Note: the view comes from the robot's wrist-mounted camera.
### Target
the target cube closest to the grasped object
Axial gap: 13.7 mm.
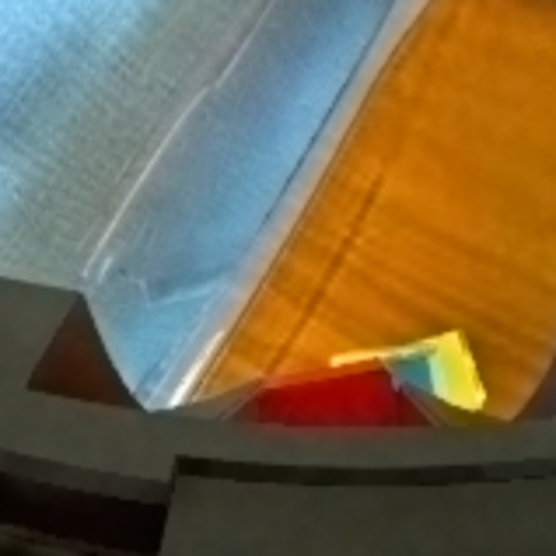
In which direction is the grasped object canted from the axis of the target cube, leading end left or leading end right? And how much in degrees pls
Can't tell exactly from this view: somewhere between 31° left and 0°. A closer look or another angle would help.
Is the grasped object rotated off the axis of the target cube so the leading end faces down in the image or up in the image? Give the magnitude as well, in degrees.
Can't tell exactly from this view: somewhere between 12° up and 19° down. I'd look again from closer, or from another side.
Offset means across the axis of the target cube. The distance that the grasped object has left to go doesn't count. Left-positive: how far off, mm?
9 mm
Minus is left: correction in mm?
9 mm
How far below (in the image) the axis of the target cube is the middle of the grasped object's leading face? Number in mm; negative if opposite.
0
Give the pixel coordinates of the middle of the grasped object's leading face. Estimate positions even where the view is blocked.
(333, 423)
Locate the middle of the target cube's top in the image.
(380, 417)
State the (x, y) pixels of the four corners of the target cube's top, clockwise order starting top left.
(316, 371), (427, 355), (446, 460), (334, 475)
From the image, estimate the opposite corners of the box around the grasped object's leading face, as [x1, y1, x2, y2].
[259, 355, 407, 487]
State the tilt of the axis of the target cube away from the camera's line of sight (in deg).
13
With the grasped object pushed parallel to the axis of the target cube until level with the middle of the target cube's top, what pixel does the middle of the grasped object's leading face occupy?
(345, 415)
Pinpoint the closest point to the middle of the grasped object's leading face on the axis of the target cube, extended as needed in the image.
(370, 425)
